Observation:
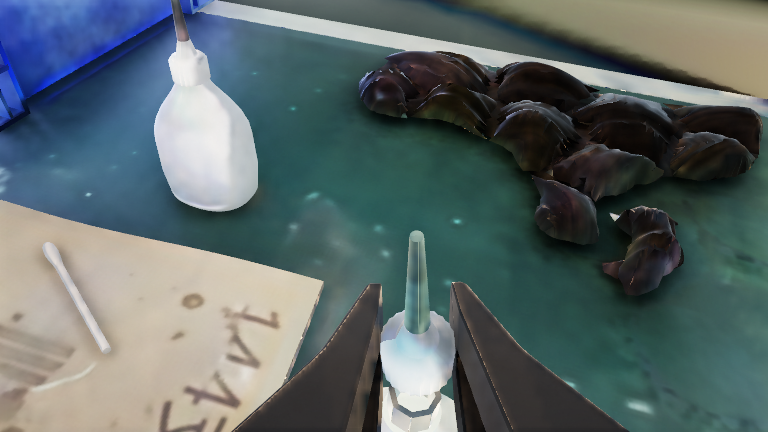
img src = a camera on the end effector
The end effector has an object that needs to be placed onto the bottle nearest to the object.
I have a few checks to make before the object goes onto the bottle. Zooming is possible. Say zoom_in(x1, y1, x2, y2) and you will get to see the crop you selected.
zoom_in(240, 142, 530, 432)
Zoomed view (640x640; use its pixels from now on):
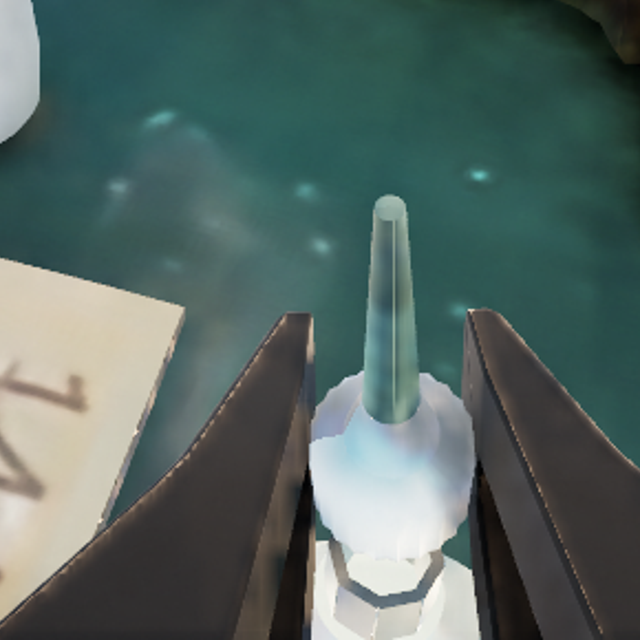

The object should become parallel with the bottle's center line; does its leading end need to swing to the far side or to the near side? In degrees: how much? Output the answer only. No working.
near side, 9.3°

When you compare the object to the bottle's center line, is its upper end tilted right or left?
left

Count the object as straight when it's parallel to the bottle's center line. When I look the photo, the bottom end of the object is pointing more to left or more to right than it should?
right

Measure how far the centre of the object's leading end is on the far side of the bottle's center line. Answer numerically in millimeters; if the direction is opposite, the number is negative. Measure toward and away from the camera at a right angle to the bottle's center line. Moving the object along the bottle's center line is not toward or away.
2.4

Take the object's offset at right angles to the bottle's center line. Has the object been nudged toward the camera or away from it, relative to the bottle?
Away from it
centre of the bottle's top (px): [385, 553]
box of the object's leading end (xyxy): [310, 408, 473, 563]
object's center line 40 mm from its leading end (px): [389, 261]
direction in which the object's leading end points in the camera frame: [0.05, 0.62, 0.78]
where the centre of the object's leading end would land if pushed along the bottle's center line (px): [383, 531]
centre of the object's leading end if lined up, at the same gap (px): [394, 504]
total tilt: 10.2°
